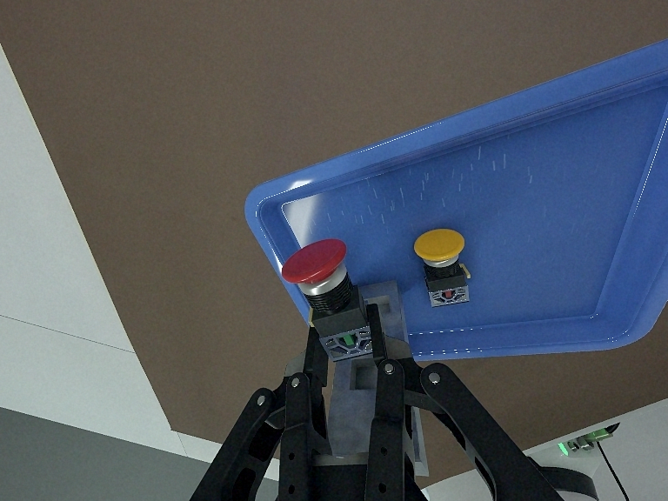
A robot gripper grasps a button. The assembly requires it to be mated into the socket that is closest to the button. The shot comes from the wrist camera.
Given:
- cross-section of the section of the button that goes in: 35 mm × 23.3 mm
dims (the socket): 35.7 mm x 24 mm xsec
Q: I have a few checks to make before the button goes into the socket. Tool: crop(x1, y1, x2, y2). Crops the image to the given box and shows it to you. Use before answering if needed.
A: crop(250, 200, 480, 430)
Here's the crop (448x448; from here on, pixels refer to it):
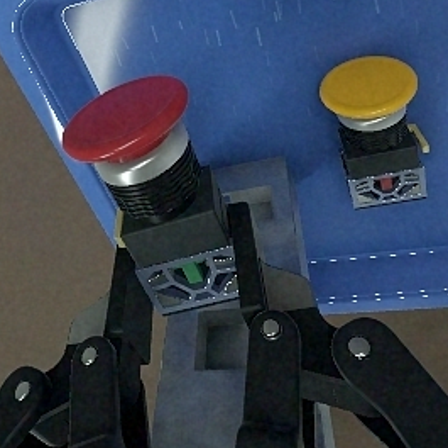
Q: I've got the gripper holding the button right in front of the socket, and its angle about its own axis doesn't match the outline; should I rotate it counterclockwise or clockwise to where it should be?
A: Rotate it 8° clockwise.
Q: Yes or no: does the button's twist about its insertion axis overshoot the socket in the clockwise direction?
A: No
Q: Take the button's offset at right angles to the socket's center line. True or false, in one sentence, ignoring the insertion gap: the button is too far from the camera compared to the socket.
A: True, it is too far from the camera.
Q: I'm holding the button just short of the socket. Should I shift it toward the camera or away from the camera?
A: I should shift it toward the camera.
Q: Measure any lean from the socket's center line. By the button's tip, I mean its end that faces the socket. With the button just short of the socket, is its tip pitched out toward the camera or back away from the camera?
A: Out toward the camera
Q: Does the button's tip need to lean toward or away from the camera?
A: It needs to lean away from the camera.
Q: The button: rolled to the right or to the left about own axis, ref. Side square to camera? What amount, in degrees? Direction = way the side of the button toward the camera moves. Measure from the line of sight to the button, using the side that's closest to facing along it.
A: left, 19°
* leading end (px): (208, 280)
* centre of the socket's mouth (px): (238, 336)
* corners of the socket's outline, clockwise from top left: (198, 311), (281, 304), (287, 367), (193, 371)
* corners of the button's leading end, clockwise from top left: (164, 268), (250, 246), (259, 296), (162, 318)
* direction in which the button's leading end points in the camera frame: [0.37, 0.83, 0.42]
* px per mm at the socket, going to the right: 2.6
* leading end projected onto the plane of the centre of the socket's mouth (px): (235, 331)
